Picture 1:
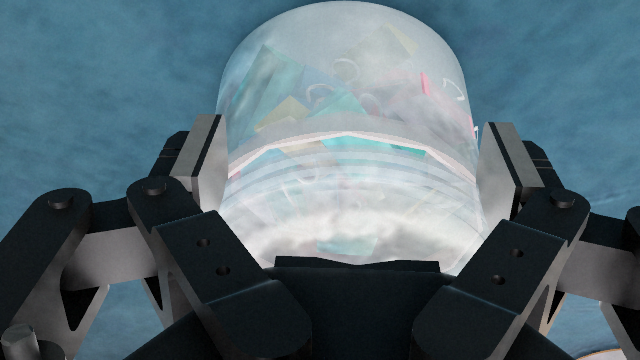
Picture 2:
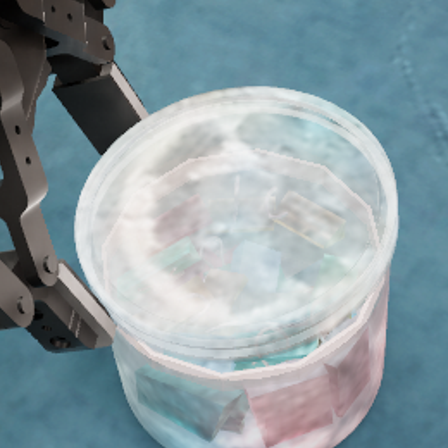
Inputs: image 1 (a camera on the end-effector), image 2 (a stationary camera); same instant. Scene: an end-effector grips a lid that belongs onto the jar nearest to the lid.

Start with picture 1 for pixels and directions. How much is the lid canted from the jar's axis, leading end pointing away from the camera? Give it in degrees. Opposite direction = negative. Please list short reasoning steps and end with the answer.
Leading end at [348, 259]
10 mm back along its center line: [348, 285]
If it were straight, that would be at [348, 286]
The difference has a component of 1.3 px towards the camera
At about 1.65 px/mm, that's 1.3 / 1.65 = 0.8 mm
Its back end leans asin(0.8 / 10) = 5° that way, so its leading end points away from the camera
So: +5
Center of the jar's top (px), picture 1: [343, 229]
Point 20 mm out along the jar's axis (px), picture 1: [344, 280]
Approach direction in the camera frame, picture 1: [0.01, -0.76, 0.65]
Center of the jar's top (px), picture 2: [240, 255]
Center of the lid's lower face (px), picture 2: [237, 228]
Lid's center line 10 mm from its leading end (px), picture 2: [233, 208]
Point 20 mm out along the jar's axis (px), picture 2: [236, 217]
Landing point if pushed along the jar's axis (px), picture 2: [240, 252]
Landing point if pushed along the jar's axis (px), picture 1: [347, 228]

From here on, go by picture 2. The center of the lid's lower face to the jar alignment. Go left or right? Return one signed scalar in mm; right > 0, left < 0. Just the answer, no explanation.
+0.1
